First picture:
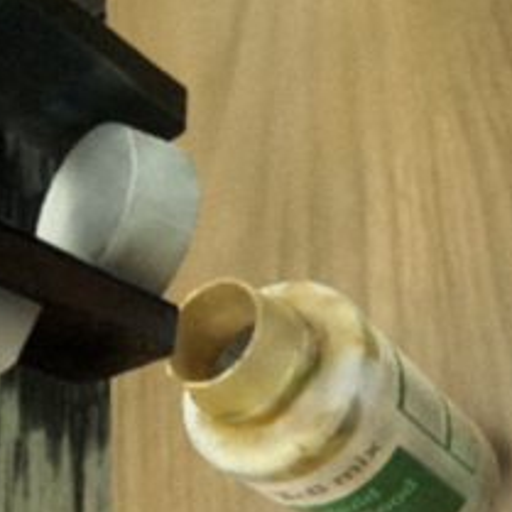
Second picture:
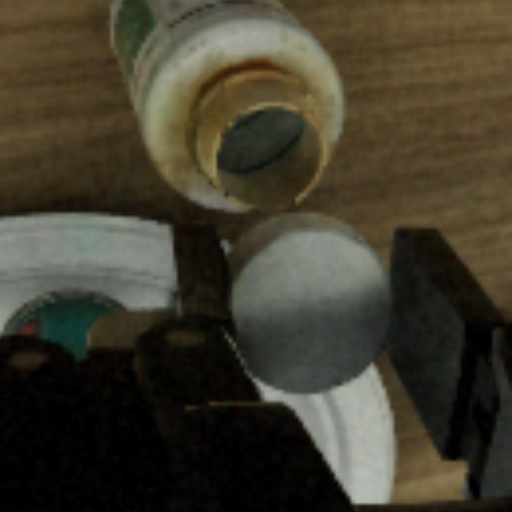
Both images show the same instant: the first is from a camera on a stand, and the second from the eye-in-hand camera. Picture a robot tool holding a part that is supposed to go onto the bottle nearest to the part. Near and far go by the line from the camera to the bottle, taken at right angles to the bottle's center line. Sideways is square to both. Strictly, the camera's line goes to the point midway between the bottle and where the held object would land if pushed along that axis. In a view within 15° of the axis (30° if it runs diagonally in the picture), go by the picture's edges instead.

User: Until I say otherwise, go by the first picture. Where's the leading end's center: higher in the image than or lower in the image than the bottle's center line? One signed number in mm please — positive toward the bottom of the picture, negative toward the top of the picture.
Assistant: -5.8
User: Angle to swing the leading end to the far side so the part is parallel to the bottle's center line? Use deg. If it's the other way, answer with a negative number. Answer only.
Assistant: 8
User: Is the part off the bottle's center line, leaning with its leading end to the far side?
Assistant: No
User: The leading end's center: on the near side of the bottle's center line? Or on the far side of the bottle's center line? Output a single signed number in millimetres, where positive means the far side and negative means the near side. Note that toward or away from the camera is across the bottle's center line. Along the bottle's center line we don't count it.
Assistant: -8.9
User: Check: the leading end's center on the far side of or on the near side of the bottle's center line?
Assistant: Near side
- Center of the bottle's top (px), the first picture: (209, 331)
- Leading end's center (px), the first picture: (143, 236)
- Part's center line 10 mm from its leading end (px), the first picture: (87, 213)
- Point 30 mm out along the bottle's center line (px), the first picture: (101, 252)
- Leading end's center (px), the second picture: (298, 295)
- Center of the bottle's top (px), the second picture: (269, 158)
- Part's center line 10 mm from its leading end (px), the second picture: (310, 313)
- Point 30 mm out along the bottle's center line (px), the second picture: (313, 232)
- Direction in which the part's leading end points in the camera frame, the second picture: [-0.03, -0.15, 0.99]
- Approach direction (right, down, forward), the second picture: [-0.10, -0.39, 0.91]
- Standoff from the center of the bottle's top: 31.7 mm
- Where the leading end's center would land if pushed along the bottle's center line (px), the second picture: (255, 209)
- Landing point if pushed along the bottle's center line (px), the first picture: (257, 326)
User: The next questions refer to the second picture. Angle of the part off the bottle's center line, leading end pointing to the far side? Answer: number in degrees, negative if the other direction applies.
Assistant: 15
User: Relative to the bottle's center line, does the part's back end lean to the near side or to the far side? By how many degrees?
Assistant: Near side, 15°
